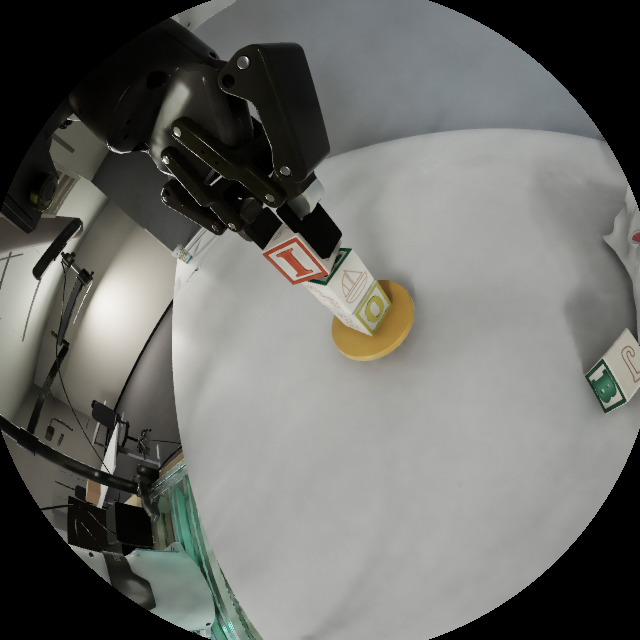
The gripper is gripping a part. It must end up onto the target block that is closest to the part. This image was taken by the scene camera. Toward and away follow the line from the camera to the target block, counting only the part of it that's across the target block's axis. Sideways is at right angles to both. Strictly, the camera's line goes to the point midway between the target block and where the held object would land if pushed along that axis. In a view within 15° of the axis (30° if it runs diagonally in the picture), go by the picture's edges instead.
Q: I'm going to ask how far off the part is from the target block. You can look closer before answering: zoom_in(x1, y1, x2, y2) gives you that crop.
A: zoom_in(260, 210, 380, 330)
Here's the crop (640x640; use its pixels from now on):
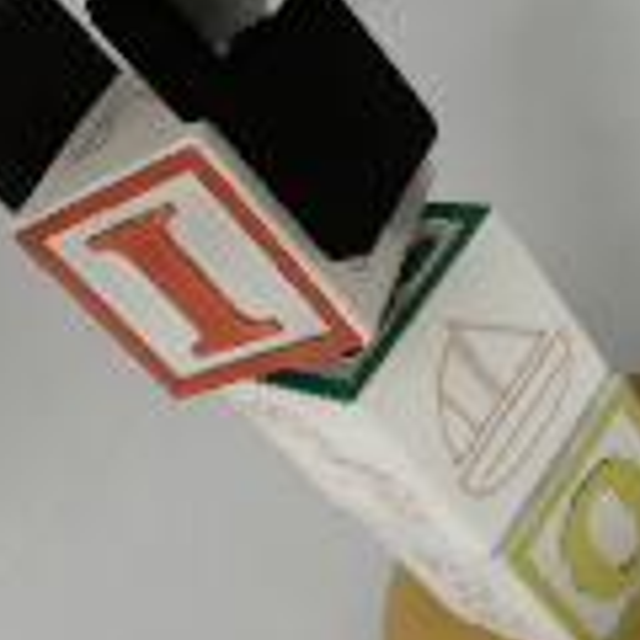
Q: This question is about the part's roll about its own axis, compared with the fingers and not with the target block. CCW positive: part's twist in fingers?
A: +9°
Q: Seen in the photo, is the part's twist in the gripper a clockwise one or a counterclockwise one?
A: It's a counterclockwise twist.
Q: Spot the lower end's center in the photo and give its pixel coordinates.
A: (309, 285)
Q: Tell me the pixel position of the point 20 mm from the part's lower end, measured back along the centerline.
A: (204, 165)
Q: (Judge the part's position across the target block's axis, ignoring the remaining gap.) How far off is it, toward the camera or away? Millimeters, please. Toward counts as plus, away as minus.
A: -3.2 mm
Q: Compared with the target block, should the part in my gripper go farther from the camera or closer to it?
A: It should go closer to the camera.
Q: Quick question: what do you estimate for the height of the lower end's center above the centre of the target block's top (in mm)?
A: 1.3
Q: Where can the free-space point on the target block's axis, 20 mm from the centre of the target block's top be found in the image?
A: (238, 170)
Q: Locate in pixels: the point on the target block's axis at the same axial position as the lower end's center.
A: (335, 280)
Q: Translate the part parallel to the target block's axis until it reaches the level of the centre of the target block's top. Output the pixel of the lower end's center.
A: (315, 292)
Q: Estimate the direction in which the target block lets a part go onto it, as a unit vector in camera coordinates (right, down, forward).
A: [0.57, 0.51, 0.64]
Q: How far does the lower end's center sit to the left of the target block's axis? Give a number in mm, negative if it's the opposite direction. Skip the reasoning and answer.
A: 2.7
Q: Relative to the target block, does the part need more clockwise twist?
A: Yes.
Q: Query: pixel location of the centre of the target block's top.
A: (341, 288)
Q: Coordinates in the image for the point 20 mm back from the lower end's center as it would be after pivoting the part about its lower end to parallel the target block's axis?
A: (204, 170)
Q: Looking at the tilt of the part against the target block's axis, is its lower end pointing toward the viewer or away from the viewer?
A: toward
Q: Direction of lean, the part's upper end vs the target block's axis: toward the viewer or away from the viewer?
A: away
